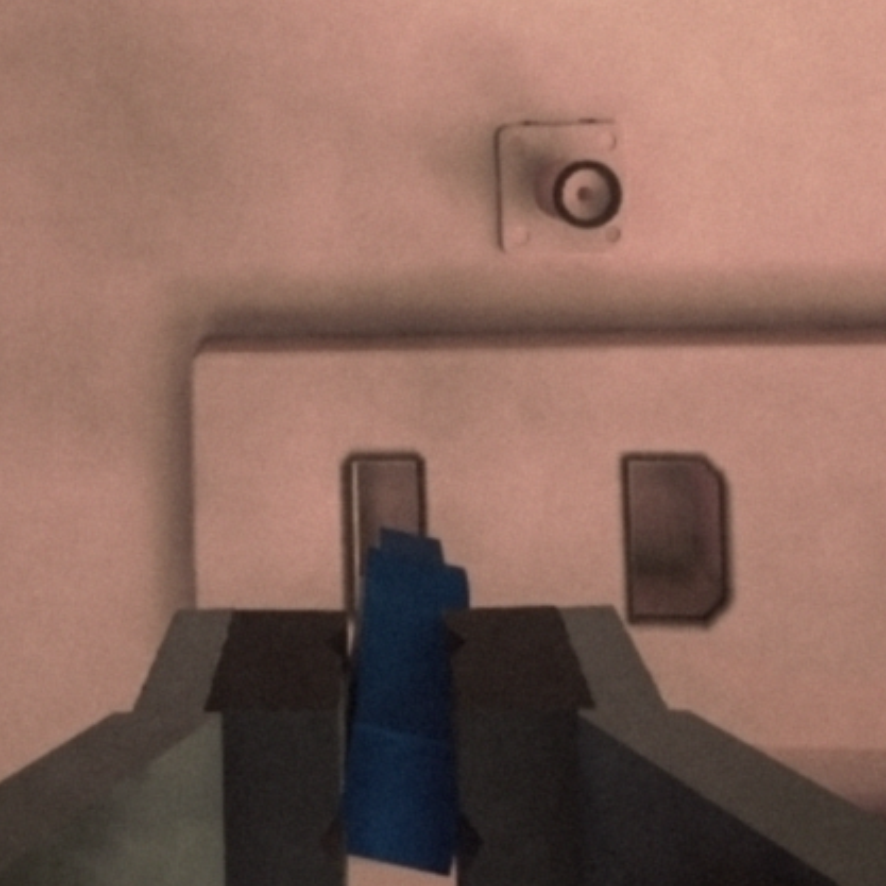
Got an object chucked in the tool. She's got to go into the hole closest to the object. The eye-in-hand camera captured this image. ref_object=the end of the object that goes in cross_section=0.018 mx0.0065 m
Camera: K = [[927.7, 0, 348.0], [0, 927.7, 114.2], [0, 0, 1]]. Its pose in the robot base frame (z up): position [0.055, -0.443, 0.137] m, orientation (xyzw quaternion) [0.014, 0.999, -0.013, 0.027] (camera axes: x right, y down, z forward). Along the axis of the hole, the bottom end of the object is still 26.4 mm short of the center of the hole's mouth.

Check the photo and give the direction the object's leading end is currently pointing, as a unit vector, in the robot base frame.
[0.03, 0.01, -1.00]

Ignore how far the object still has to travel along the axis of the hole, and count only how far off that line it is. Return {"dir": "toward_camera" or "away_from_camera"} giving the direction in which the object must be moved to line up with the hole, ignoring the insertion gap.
{"dir": "away_from_camera"}

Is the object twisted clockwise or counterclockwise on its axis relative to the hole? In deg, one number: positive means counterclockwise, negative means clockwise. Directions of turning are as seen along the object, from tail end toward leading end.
-11

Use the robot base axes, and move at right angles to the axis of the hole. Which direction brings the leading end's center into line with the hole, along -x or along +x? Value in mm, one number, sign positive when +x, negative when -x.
1.5

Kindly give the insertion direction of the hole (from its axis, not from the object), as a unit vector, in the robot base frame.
[0.00, 0.00, -1.00]

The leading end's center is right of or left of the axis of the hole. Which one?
right

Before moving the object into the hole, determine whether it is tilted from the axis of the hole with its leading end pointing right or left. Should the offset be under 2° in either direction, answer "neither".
neither

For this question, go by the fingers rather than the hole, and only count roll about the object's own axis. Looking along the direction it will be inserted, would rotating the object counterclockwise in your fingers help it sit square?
Yes

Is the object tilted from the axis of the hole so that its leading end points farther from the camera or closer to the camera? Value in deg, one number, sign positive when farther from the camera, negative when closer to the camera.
1

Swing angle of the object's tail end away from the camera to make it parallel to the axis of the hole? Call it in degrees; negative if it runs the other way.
1

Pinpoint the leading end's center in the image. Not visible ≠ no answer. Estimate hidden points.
(396, 620)

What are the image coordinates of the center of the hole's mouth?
(386, 539)

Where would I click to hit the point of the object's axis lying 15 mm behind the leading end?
(399, 709)

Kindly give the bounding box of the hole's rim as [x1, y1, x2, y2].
[351, 460, 421, 617]

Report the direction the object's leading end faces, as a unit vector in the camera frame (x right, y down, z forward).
[0.03, 0.04, 1.00]

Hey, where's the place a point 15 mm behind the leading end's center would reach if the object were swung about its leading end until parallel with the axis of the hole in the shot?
(395, 711)

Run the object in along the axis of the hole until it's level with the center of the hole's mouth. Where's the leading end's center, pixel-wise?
(396, 514)
